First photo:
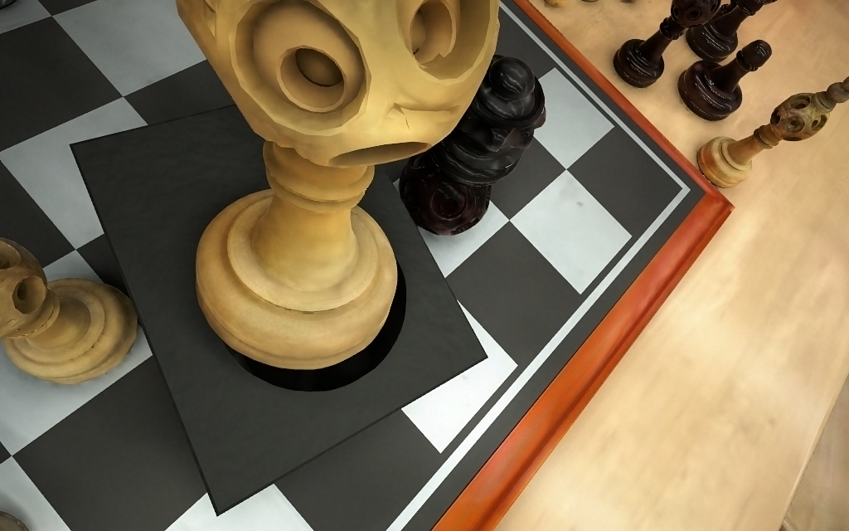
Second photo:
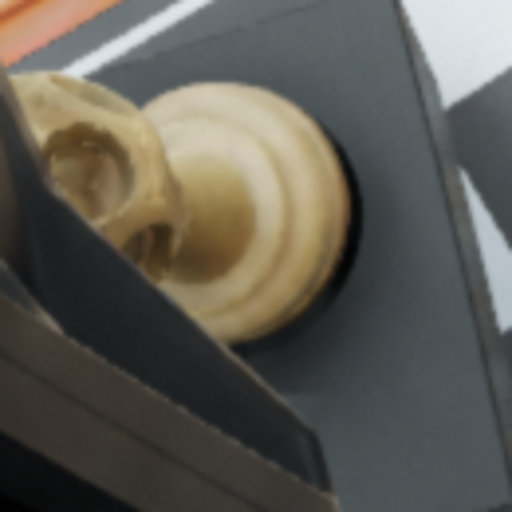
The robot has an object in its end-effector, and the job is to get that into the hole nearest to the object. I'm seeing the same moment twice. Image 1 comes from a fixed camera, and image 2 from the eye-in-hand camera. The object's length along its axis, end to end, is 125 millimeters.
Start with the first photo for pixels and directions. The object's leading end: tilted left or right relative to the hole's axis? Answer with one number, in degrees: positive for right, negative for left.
-5.8
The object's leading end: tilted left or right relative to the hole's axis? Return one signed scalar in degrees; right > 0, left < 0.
-5.8
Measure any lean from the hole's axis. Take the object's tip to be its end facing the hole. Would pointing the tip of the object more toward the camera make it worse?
Yes
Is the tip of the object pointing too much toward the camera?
Yes
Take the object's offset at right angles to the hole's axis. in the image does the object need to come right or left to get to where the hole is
right
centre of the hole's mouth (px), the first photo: [316, 293]
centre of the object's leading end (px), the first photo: [301, 283]
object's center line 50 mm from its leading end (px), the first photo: [350, 40]
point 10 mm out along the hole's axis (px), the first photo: [317, 279]
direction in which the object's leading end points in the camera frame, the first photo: [-0.32, 0.56, 0.76]
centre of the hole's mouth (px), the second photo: [221, 226]
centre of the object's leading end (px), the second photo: [227, 215]
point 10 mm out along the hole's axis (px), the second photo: [203, 208]
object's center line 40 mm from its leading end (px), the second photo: [90, 211]
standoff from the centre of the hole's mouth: 8 mm
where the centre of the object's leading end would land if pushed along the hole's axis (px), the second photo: [240, 229]
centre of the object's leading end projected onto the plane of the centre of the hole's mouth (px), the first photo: [302, 293]
